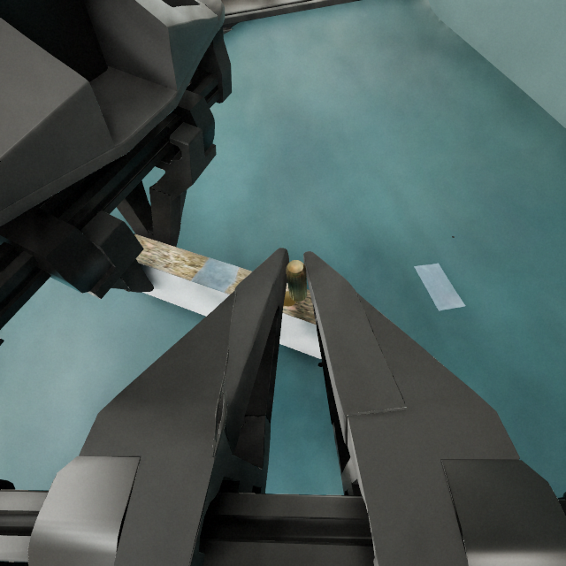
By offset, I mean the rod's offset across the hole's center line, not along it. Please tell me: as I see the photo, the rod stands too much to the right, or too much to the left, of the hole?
Too much to the right
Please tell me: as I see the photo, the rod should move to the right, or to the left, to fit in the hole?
To the left
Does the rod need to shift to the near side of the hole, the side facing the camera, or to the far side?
far
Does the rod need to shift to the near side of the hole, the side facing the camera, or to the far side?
far
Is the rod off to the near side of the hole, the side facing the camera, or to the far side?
near
